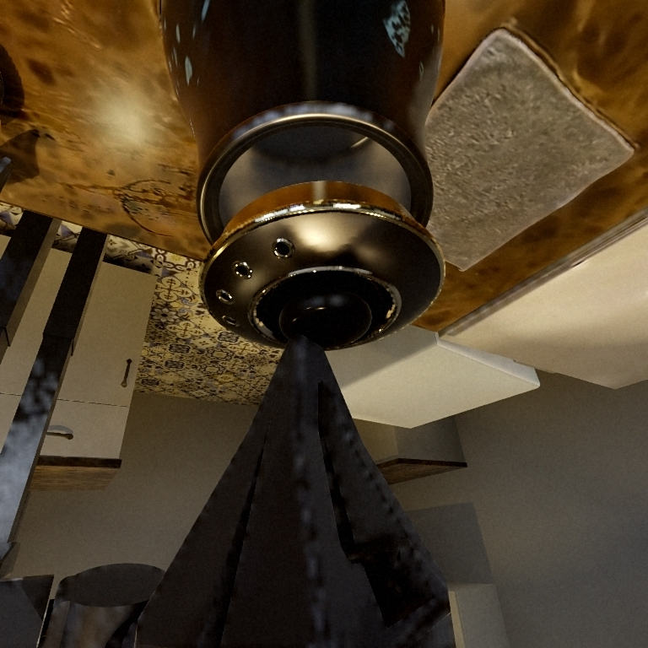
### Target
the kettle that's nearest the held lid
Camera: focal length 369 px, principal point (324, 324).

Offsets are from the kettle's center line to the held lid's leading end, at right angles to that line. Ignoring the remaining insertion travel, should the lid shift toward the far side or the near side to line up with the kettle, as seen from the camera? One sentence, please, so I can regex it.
It should shift toward the far side.
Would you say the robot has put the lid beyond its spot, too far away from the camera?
No
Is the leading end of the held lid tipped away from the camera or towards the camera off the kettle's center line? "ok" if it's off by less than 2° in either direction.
ok
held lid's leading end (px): (320, 262)
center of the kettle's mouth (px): (316, 225)
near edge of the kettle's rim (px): (309, 121)
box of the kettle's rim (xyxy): [205, 121, 423, 288]
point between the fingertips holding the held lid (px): (306, 341)
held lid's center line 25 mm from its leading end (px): (325, 323)
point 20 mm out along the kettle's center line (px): (319, 264)
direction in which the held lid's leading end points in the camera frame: [-0.07, -0.86, 0.50]
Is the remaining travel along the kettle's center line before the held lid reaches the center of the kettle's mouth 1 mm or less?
no
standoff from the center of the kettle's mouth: 23 mm
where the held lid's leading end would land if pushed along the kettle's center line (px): (317, 215)
